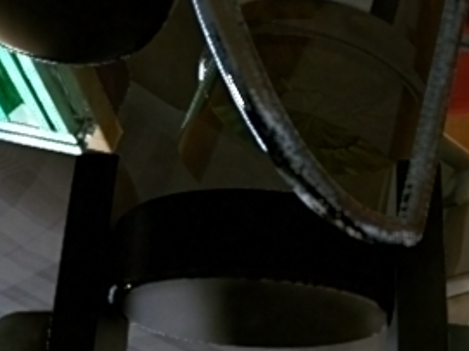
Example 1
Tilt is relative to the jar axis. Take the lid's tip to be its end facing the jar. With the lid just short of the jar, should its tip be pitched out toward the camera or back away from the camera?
Back away from the camera

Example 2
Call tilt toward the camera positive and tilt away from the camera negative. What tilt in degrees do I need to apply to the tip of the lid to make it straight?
-3.7°

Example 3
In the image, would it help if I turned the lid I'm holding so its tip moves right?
Yes

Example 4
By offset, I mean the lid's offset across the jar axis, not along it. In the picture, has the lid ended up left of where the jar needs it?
Yes

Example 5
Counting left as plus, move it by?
-2.1 mm

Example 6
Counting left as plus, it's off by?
2.1 mm
